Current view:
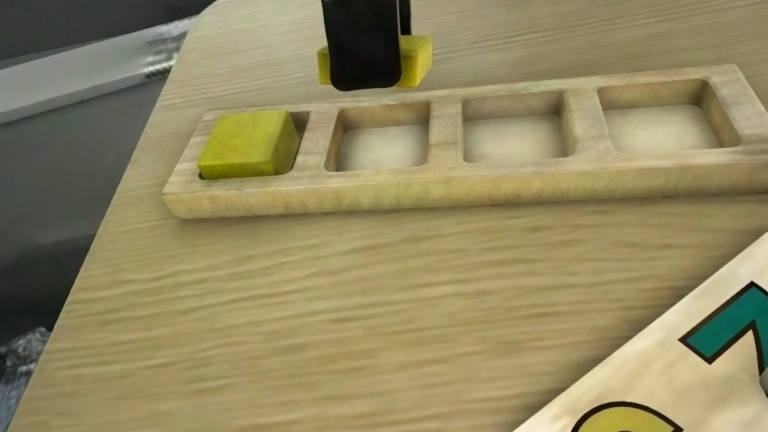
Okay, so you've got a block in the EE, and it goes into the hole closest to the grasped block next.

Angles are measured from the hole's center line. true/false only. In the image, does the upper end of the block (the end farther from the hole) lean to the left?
false

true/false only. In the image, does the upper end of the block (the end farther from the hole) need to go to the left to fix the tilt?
true

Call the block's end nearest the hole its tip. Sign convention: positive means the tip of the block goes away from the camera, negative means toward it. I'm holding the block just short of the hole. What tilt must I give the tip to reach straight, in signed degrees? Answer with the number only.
18

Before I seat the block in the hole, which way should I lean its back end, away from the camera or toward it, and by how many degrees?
Toward the camera, by 18 degrees.

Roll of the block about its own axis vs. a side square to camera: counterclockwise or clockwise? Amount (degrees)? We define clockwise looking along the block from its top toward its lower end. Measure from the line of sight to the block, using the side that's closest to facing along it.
14 degrees clockwise

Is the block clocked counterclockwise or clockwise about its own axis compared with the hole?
Clockwise

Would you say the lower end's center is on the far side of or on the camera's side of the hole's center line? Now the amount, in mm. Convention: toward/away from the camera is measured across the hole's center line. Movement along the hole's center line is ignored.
6 mm to the camera's side
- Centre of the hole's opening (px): (379, 134)
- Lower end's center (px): (378, 75)
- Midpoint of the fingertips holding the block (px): (377, 74)
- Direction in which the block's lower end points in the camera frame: [0.02, 0.88, 0.47]
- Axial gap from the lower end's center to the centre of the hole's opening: 29 mm
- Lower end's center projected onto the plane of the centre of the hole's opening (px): (391, 141)
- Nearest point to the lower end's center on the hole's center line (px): (364, 69)
